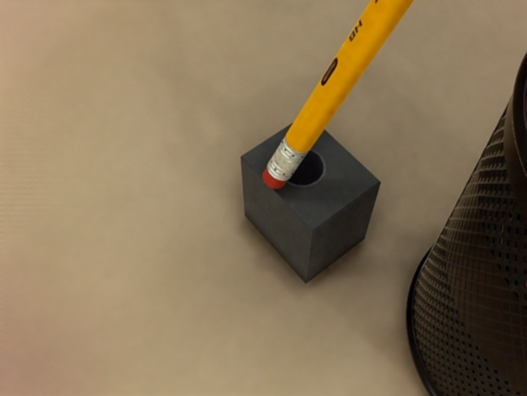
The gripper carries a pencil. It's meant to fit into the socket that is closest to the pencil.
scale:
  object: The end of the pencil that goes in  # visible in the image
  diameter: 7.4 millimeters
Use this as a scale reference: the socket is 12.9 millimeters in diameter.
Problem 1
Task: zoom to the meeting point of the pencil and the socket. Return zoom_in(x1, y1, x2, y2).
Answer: zoom_in(180, 90, 350, 260)
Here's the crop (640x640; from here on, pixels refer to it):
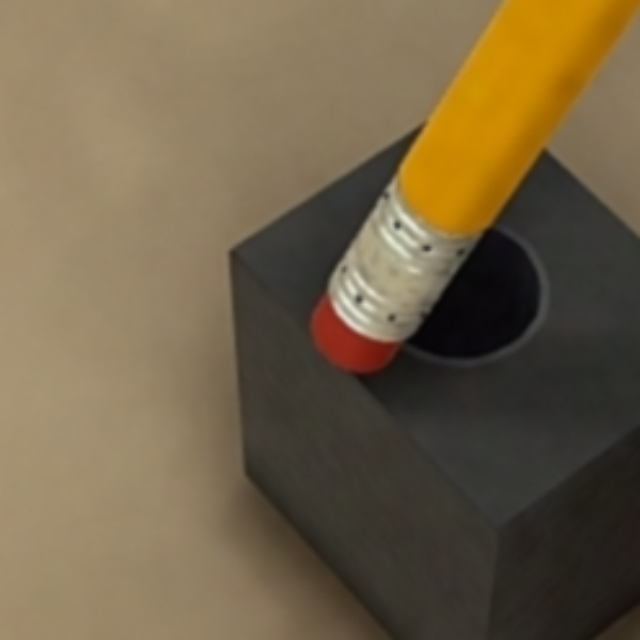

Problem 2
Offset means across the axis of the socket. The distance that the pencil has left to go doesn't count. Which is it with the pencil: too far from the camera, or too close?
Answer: Too close to the camera, 7.2 mm.

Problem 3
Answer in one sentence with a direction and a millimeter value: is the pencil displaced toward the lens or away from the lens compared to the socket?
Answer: It is displaced 7.2 mm toward the lens.
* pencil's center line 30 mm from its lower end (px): (532, 62)
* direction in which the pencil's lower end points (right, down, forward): [-0.39, 0.58, 0.72]
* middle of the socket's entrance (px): (458, 288)
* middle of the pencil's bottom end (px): (349, 339)

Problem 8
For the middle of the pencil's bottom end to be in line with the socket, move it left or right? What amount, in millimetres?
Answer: right, 8.1 mm
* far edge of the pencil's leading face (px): (349, 306)

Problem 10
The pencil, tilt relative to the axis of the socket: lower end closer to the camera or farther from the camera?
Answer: closer

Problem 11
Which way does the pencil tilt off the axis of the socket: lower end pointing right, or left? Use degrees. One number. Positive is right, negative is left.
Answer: -22.8

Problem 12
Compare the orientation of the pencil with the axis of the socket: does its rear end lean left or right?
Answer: right
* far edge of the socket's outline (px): (460, 220)
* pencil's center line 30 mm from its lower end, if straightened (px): (351, 80)
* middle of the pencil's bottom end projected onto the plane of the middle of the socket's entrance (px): (349, 362)
